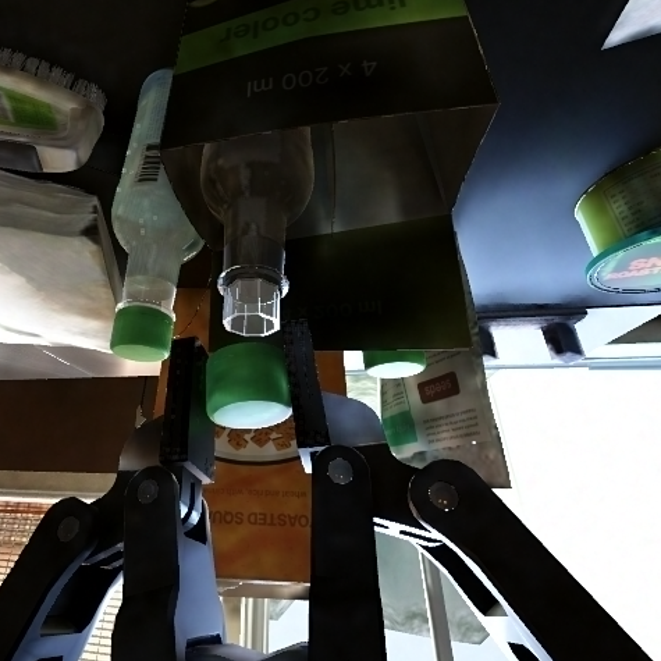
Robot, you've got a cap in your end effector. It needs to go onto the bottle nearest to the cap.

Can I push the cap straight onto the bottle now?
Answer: No. Swing the cap's rear end 5 degrees left and 10 degrees away from the camera, pivoting on its leading end. Shift the cap 8.6 mm away from the camera. Then guide it straight on.
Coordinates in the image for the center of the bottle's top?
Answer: (251, 325)
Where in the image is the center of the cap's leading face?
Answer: (247, 363)
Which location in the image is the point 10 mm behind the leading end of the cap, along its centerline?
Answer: (249, 393)
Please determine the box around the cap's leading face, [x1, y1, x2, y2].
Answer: [206, 341, 288, 381]
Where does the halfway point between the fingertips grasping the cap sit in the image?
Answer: (245, 346)
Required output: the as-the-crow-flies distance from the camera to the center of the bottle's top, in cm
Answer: 13.0 cm
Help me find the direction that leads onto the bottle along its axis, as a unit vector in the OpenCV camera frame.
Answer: [0.04, -0.91, 0.42]
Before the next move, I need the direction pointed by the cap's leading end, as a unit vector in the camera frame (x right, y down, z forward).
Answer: [-0.05, -0.83, 0.56]
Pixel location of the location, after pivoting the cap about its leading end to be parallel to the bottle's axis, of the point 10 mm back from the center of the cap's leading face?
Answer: (246, 395)
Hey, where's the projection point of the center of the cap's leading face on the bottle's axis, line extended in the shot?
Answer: (249, 372)
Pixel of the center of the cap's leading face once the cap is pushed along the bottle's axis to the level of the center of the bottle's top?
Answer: (249, 314)
